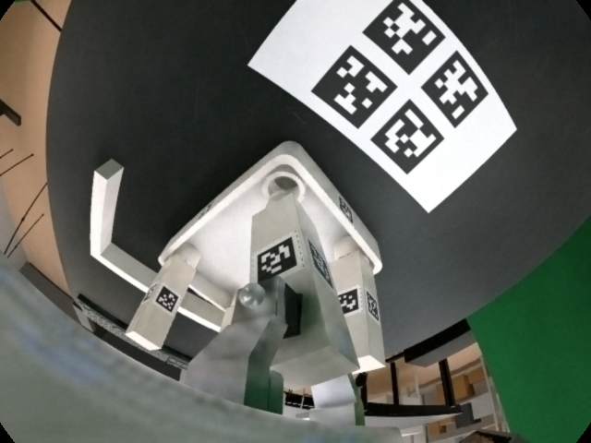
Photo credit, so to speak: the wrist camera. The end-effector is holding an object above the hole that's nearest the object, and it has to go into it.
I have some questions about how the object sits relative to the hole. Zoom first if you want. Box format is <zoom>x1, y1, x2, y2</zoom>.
<zoom>210, 140, 340, 270</zoom>
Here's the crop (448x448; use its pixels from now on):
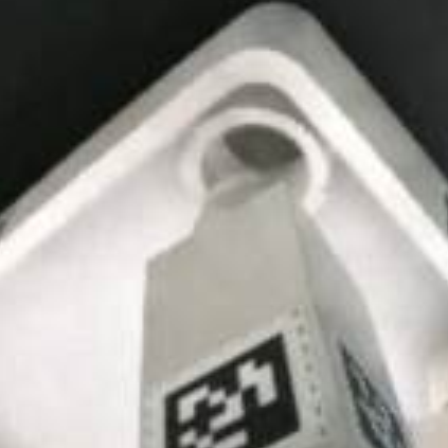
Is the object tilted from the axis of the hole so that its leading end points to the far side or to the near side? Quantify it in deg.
Far side, 7°
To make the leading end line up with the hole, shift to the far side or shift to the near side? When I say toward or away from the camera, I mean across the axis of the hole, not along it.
Near side
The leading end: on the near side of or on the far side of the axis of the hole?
Far side
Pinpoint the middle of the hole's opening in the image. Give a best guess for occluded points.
[255, 174]
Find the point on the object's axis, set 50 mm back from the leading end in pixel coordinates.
[269, 357]
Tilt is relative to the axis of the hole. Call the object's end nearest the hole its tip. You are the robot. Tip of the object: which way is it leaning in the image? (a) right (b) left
b
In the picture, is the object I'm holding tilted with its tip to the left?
Yes
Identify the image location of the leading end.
[247, 212]
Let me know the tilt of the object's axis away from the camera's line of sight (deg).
29°
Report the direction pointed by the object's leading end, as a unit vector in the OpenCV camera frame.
[-0.12, -0.54, 0.83]
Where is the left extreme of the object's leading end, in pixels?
[200, 204]
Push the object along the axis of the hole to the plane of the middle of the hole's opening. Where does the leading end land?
[253, 187]
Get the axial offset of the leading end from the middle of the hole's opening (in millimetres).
10.7 mm
